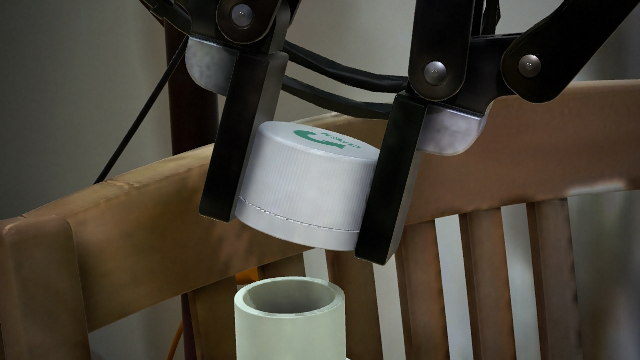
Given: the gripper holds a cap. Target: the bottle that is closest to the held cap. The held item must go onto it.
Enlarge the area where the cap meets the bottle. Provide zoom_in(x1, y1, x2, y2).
zoom_in(140, 40, 460, 360)
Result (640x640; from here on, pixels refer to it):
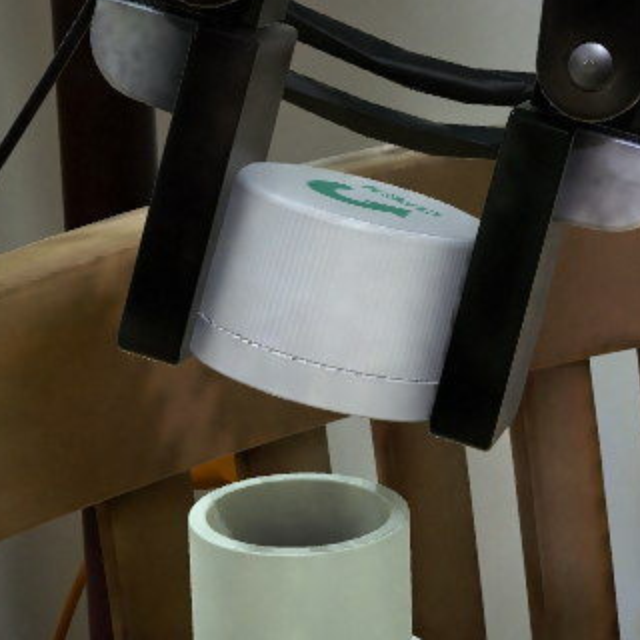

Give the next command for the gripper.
Tilt the cap's tail end 15.8 deg left and 5.6 deg toward the camera, pivoting on its lower end. Shift the cap 3 mm left and 3 mm away from the camera. Then push it straight on.
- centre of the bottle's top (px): (298, 511)
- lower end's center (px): (320, 376)
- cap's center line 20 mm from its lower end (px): (364, 205)
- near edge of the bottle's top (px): (299, 553)
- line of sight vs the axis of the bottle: 68.5 deg
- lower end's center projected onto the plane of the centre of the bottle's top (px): (325, 520)
